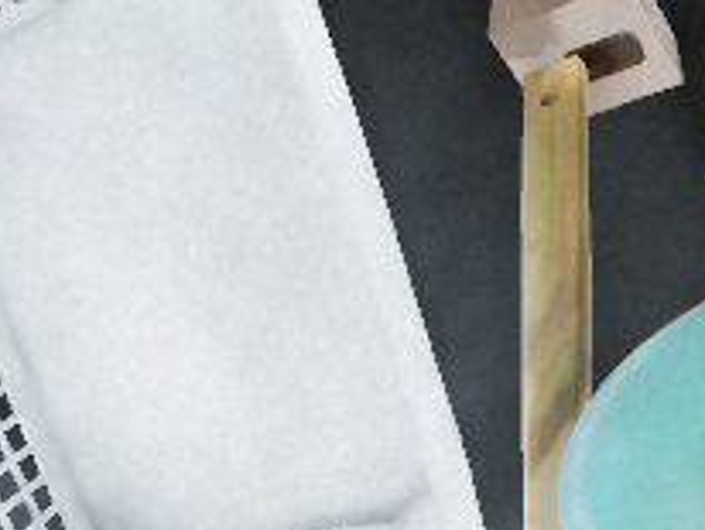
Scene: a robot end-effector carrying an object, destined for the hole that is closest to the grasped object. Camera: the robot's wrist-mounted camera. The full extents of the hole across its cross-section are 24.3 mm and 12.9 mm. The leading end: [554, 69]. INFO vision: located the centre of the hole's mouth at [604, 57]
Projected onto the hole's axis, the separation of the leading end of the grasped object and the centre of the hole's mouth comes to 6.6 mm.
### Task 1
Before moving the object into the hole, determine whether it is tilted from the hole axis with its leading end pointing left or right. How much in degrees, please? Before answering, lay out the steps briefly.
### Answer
Leading end at [554, 69]
50 mm back along its center line: [555, 172]
If it were straight, that would be at [554, 152]
The difference has a component of 1.0 px left
At about 3.87 px/mm, that's 1.0 / 3.87 = 0.3 mm
Its tail end leans asin(0.3 / 50) = 0° that way
Answer: 0°
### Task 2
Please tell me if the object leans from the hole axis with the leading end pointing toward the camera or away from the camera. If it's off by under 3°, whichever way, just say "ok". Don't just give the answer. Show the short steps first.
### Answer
If it were straight, the object would be seen about 27° from end-on
It's seen about 35° from end-on
Its tail end leans 35 - 27 = 8° away from the camera, so its leading end points toward the camera
Answer: toward
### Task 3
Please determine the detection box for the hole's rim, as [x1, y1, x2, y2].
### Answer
[563, 31, 645, 83]
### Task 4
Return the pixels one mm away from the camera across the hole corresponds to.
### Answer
2.8
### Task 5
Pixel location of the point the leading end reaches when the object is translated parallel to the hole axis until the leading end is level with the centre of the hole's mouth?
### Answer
[554, 60]
